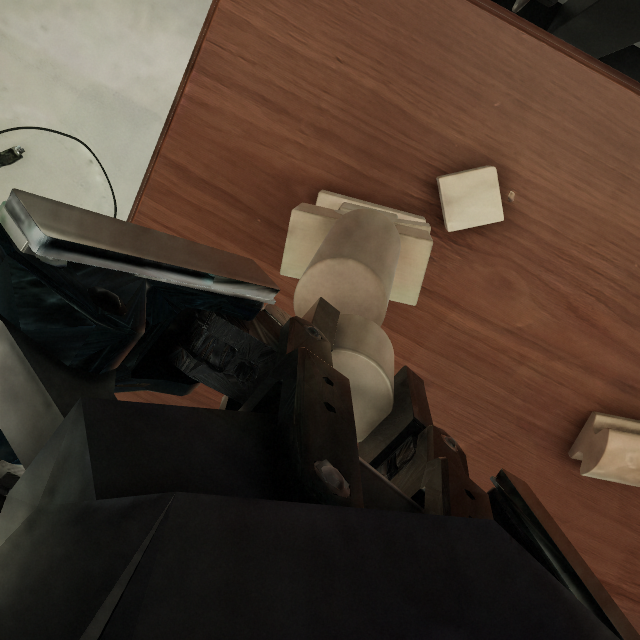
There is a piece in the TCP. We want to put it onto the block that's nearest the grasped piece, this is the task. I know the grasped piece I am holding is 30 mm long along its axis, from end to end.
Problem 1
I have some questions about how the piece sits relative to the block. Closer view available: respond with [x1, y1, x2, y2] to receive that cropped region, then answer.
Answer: [130, 170, 430, 470]
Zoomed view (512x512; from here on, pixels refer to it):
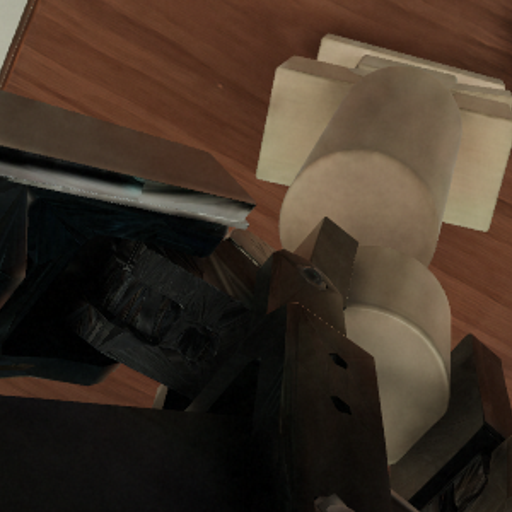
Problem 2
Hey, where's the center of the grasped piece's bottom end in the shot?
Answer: (372, 317)
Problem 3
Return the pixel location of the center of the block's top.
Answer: (357, 229)
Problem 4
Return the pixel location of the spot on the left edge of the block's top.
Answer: (279, 210)
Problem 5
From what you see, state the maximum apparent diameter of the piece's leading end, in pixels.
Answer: 156 px
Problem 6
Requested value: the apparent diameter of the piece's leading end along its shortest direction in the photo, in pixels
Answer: 141 px
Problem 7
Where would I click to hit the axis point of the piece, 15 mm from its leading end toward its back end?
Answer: (365, 350)
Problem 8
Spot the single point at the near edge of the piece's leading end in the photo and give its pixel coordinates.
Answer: (390, 245)
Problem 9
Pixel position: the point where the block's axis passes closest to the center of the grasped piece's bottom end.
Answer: (351, 249)
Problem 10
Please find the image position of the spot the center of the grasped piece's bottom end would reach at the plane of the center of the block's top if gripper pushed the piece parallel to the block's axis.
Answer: (377, 293)
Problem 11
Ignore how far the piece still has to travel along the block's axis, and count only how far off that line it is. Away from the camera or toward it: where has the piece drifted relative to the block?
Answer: Away from it
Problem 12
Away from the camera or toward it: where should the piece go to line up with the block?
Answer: Toward it
